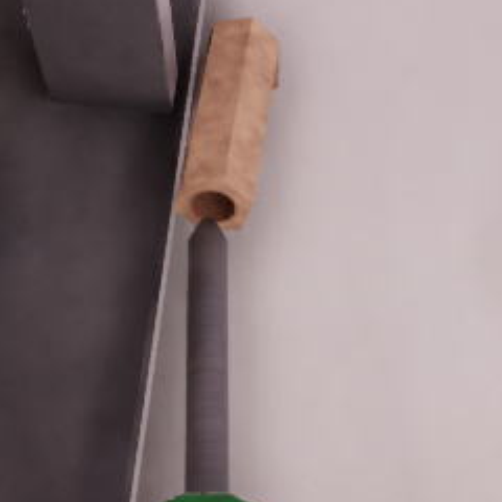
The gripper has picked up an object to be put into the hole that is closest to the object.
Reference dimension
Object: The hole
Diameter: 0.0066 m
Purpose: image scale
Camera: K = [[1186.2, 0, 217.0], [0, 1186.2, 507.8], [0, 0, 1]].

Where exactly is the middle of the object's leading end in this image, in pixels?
(208, 222)

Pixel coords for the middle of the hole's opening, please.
(213, 206)

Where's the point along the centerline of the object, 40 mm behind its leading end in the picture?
(207, 454)

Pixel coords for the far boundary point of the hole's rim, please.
(210, 221)

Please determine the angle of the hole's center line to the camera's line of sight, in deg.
50 degrees

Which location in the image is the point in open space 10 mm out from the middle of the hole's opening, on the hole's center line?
(203, 259)

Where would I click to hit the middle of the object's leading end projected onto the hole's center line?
(211, 213)

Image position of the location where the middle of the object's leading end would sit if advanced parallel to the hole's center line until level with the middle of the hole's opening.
(209, 215)
